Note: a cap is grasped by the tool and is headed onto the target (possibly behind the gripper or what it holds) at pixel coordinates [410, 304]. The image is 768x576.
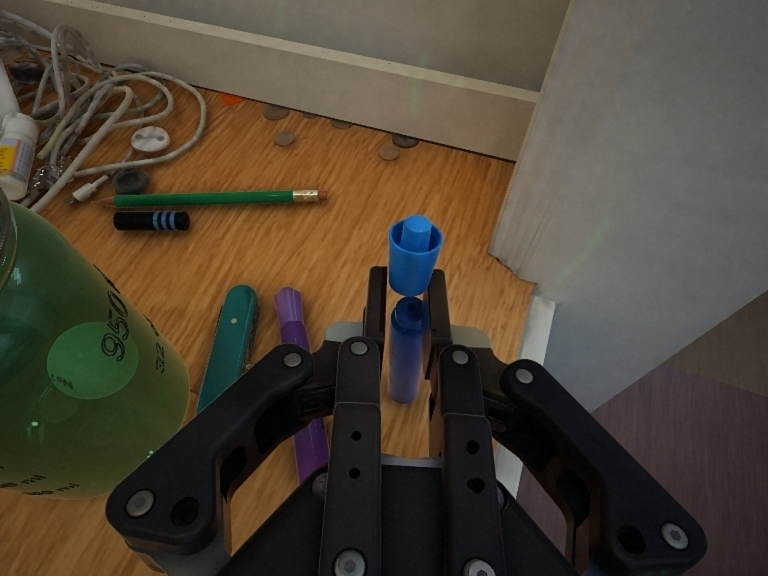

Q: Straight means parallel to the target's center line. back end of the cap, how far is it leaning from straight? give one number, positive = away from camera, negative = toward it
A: +11°
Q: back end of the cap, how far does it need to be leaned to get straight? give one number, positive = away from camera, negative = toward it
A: -11°
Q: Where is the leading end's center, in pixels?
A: [408, 282]
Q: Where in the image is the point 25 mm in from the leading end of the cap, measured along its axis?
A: [417, 228]
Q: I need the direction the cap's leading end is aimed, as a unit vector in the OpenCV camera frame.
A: [-0.07, 0.67, 0.73]
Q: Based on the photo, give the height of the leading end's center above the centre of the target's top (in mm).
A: 19.3 mm
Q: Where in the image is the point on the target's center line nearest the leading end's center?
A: [413, 278]
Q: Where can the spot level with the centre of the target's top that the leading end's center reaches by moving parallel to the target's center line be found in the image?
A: [406, 308]
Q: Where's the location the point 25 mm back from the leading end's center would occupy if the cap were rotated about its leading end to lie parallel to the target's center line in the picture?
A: [411, 239]
